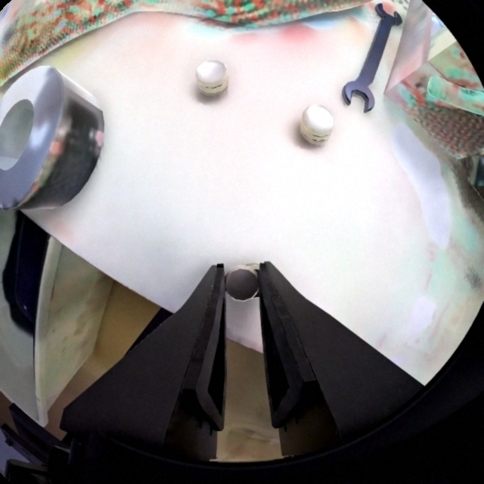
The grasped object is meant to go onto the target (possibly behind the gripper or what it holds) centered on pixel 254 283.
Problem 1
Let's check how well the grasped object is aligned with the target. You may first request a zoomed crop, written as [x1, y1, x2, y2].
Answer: [190, 230, 290, 330]
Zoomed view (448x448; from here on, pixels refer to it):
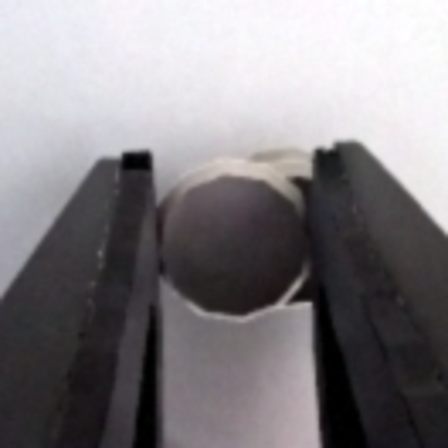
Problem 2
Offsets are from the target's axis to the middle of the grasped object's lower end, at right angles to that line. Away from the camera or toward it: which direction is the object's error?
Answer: Toward the camera.
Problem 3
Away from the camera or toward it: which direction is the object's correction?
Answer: Away from the camera.
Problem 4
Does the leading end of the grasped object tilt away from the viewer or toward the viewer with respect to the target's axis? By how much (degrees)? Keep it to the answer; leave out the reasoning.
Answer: away, 4°
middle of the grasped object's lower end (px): [233, 235]
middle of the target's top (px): [291, 242]
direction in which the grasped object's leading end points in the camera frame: [-0.02, -0.07, 1.00]
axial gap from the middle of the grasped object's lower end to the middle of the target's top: 3.0 mm
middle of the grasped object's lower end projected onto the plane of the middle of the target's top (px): [232, 226]
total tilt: 4°
